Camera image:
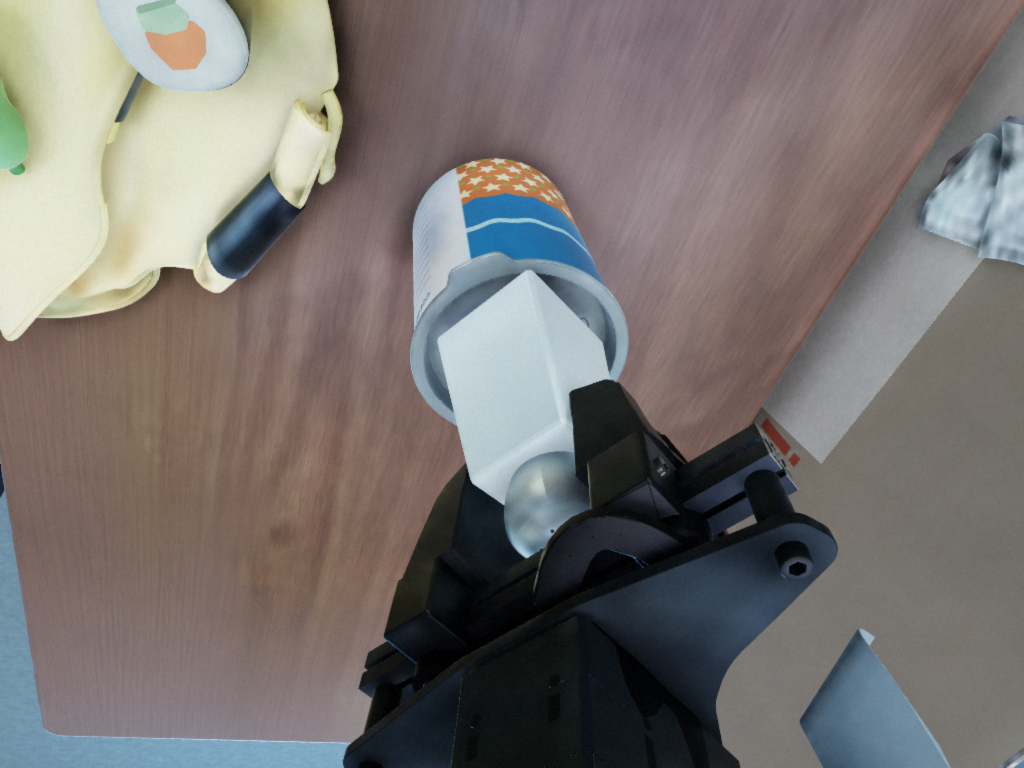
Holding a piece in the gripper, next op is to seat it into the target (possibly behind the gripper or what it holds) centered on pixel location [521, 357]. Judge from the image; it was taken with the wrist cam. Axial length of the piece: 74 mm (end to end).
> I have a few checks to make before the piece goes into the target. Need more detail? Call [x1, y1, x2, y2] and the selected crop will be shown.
[280, 80, 760, 560]
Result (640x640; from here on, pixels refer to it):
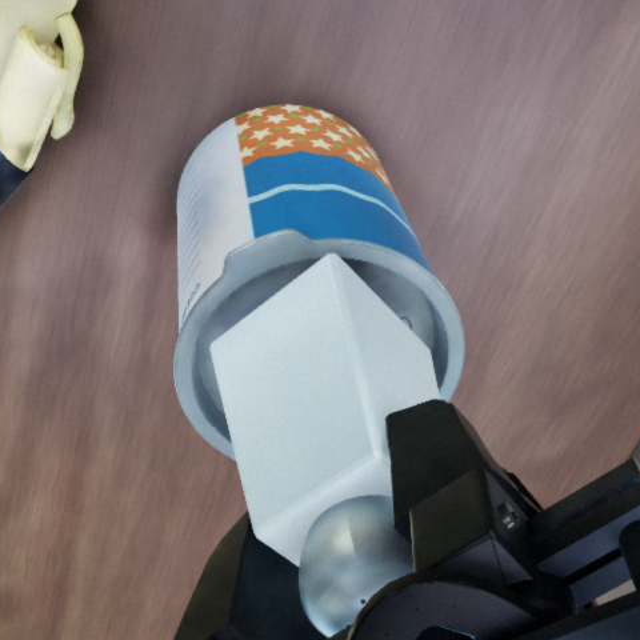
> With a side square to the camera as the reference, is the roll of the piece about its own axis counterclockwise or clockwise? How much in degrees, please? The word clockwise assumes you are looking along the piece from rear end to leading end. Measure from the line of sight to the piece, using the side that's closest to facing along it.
Counterclockwise, 29°
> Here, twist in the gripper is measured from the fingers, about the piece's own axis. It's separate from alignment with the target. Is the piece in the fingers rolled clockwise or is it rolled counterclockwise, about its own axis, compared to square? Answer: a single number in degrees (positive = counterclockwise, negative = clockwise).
0
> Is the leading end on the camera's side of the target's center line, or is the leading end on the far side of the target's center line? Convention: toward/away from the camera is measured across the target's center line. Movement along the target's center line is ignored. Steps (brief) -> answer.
Leading end at (321, 346), target at (321, 370)
Gap along the axis ≈ 2.3 mm
Pushed straight in, it lands at (320, 340)
Its miss has a component of 29.7 px towards the camera
Scale that way ≈ 3.56 px/mm
Offset = 29.7 / 3.56 = 8.3 mm
So: Camera's side
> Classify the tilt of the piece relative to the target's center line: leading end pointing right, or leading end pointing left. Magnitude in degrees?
0°
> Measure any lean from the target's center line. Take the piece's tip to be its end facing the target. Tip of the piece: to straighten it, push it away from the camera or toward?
Away
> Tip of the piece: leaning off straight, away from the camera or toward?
Toward
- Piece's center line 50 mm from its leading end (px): (358, 513)
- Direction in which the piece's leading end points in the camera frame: [-0.12, -0.65, 0.75]
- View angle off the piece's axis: 38°
